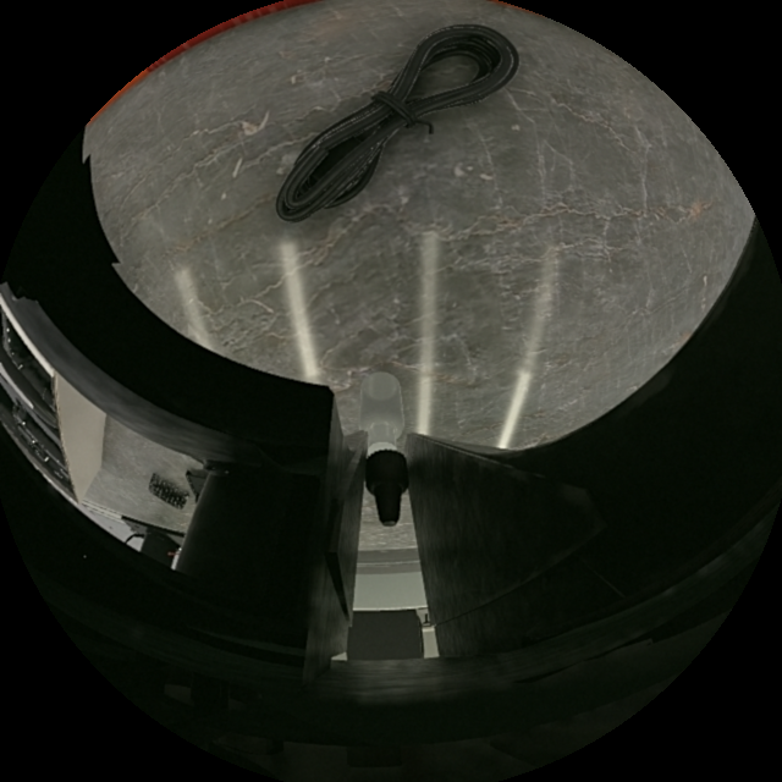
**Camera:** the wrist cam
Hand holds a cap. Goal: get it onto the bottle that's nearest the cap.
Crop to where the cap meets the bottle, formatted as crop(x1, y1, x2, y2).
crop(300, 400, 450, 550)
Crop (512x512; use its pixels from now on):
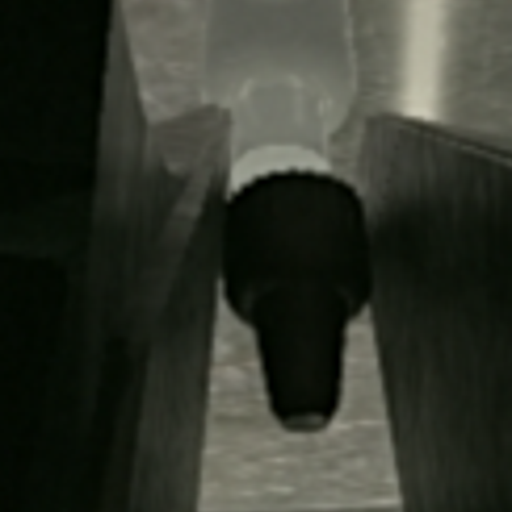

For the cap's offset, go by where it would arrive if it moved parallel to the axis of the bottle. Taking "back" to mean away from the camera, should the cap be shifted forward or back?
back

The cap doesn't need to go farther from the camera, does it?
Yes, it does.

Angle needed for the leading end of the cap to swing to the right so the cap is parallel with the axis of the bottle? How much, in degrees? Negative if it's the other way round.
1
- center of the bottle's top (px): (281, 177)
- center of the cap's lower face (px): (294, 211)
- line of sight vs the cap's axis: 53°
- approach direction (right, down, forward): [-0.04, -0.61, 0.79]
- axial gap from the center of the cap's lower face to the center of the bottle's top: 8.7 mm
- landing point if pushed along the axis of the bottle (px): (291, 152)
